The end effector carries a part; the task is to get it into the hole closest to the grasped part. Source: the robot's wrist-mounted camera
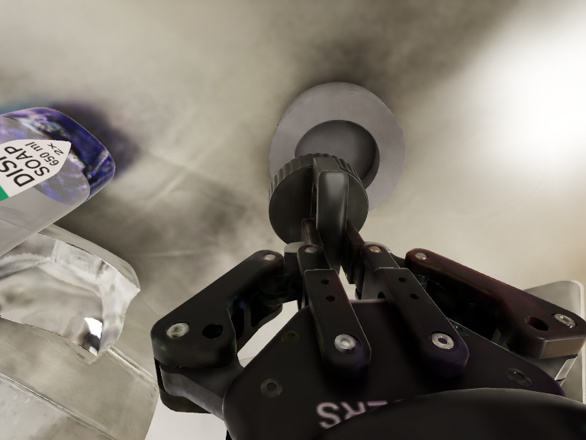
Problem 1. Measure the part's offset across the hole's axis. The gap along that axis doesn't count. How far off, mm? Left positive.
17.1 mm
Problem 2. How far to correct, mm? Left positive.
-17.1 mm
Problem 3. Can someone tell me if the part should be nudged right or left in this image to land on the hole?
It should be nudged right.
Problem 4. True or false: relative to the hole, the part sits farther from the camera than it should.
True
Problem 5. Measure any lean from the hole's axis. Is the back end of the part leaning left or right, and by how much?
Right, 8°
